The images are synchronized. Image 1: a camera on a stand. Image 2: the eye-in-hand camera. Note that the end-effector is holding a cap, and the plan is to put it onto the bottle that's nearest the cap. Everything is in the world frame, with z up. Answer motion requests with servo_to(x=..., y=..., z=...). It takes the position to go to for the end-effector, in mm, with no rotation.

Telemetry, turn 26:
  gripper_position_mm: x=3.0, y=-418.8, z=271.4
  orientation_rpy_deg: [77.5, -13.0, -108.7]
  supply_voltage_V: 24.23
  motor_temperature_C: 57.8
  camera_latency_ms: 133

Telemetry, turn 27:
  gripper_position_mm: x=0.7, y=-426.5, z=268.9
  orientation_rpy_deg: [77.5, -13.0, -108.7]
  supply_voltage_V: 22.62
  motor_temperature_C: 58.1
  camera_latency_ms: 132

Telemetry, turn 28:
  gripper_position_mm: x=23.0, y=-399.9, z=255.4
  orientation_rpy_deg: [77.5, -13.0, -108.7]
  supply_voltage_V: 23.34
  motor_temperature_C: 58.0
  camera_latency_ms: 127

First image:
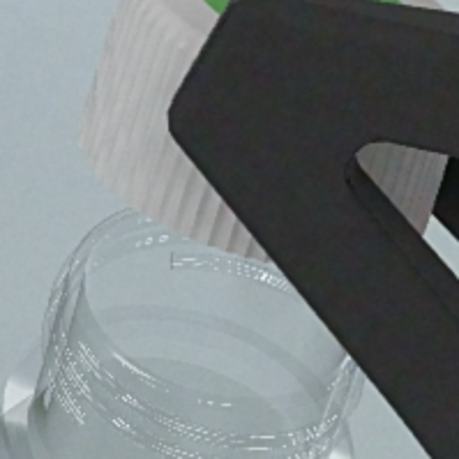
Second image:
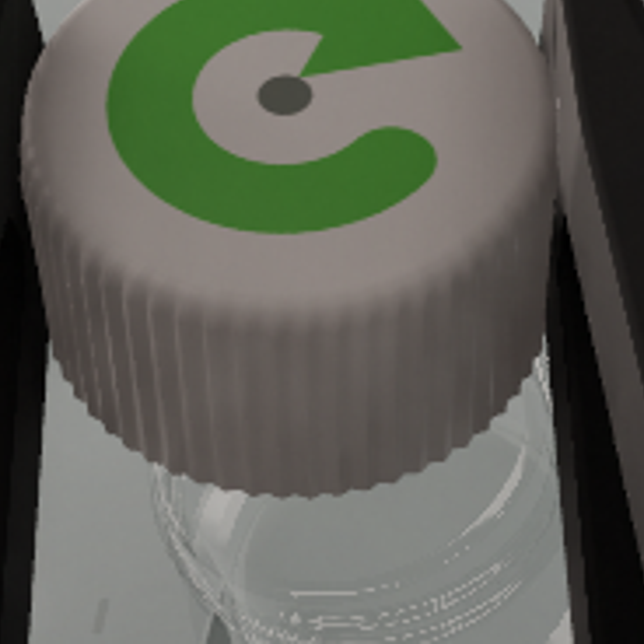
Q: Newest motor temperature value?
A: 58.0 C
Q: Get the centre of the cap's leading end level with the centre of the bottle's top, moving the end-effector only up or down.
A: servo_to(x=23.0, y=-399.9, z=241.2)
